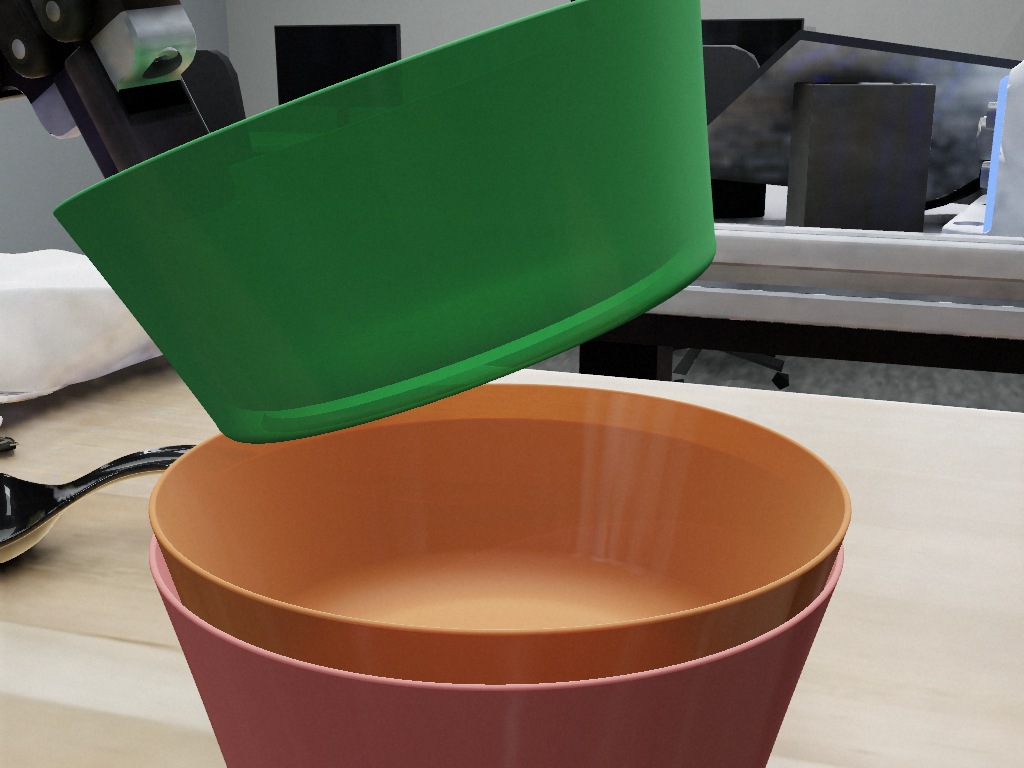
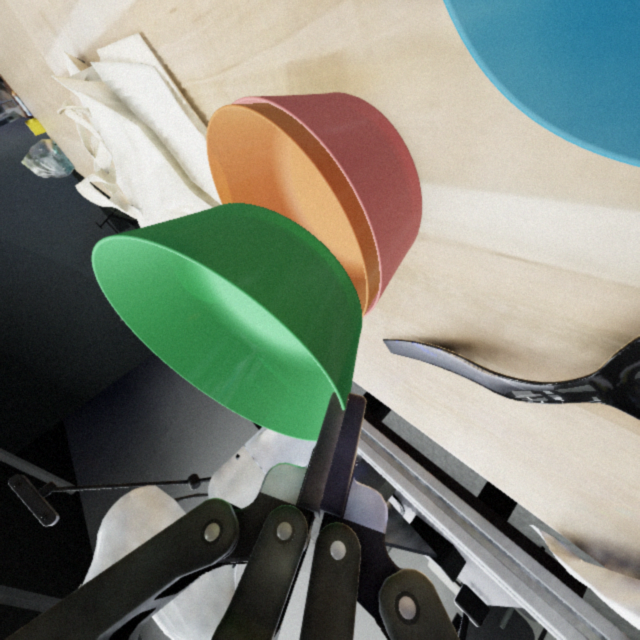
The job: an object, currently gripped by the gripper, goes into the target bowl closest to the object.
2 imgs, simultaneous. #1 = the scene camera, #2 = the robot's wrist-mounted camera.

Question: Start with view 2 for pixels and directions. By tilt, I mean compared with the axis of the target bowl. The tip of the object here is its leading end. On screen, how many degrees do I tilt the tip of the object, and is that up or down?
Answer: 9°, down
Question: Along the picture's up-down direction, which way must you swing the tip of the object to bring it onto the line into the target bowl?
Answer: Downward
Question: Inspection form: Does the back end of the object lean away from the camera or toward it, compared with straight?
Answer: The back end leans 18° toward the camera.
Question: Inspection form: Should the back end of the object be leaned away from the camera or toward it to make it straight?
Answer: The back end should be leaned 18° away from the camera.
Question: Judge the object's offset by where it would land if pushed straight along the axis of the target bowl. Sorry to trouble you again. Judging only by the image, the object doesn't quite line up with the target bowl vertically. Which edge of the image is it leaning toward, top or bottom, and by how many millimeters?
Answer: Bottom, 20.7 mm
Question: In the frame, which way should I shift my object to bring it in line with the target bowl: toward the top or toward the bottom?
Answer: top
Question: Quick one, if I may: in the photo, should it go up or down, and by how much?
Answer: Up, 20.7 mm
